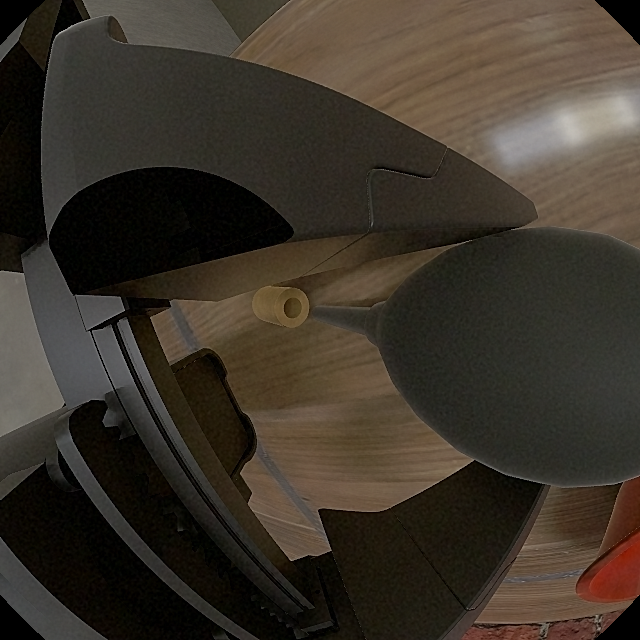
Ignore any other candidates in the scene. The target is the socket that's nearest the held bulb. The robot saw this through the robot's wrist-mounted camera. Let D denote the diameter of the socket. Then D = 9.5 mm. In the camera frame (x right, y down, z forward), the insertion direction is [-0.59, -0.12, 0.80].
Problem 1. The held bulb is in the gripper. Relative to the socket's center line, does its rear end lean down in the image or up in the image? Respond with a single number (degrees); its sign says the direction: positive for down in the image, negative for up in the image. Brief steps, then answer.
Leading end at [317, 312]
50 mm back along its center line: [409, 327]
If it were straight, that would be at [414, 330]
The difference has a component of 1.5 px up in the image
At about 3.36 px/mm, that's 1.5 / 3.36 = 0.4 mm
Its rear end leans asin(0.4 / 50) = 0° that way
=> 0
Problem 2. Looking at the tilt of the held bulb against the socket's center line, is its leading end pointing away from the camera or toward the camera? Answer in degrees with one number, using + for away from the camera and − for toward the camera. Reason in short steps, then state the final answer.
Leading end at [317, 312]
50 mm back along its center line: [409, 327]
If it were straight, that would be at [414, 330]
The difference has a component of 5.7 px toward the camera
At about 1.87 px/mm, that's 5.7 / 1.87 = 3.0 mm
Its rear end leans asin(3.0 / 50) = 3° that way, so its leading end points away from the camera
=> 3
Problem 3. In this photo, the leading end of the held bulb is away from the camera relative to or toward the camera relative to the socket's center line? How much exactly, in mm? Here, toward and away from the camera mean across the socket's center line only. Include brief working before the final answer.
Leading end at [317, 312], socket at [292, 307]
Gap along the axis ≈ 11.6 mm
Pushed straight in, it lands at [302, 310]
Its miss has a component of 10.1 px away from the camera
Scale that way ≈ 1.85 px/mm
Offset = 10.1 / 1.85 = 5.5 mm
=> Away, 5.5 mm
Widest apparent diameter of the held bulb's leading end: 15 px
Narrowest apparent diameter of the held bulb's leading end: 13 px
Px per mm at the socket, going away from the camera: 1.9
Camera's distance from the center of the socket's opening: 13.1 cm
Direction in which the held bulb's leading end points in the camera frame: [-0.55, -0.11, 0.83]
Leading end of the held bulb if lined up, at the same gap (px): [307, 310]
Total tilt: 4 degrees
